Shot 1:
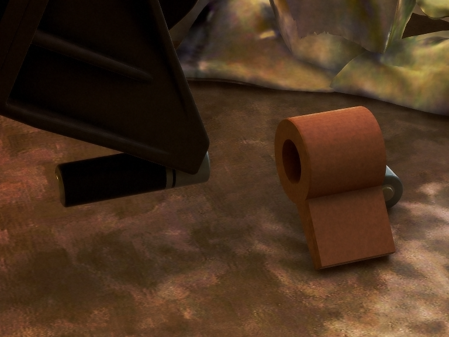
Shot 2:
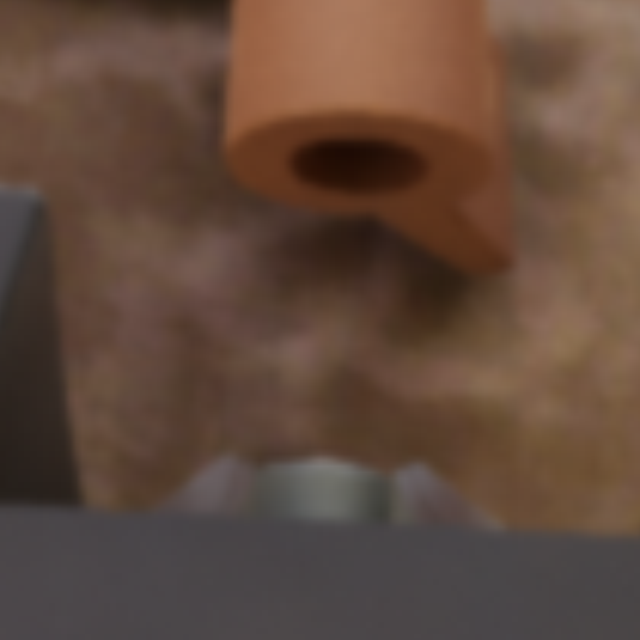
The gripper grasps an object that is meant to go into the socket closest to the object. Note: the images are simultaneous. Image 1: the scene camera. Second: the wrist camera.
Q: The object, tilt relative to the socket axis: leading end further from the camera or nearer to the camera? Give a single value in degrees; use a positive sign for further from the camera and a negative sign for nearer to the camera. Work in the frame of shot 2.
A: -0.6
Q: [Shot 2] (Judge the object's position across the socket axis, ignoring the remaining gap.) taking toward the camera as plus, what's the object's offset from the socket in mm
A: +4.8 mm
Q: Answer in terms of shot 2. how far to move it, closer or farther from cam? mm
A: farther, 4.8 mm
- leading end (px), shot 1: (206, 160)
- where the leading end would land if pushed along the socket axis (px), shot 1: (287, 146)
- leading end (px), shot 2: (323, 465)
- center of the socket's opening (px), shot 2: (358, 166)
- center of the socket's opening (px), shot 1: (291, 162)
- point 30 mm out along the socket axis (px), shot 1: (207, 176)
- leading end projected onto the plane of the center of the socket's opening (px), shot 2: (331, 148)
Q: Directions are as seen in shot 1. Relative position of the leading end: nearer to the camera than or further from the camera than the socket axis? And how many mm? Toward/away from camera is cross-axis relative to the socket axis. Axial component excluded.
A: 1.3 mm further
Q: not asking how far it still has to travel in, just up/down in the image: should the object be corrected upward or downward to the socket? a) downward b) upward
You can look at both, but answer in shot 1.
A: a
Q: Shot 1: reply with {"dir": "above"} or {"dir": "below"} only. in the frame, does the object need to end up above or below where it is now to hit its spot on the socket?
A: {"dir": "below"}
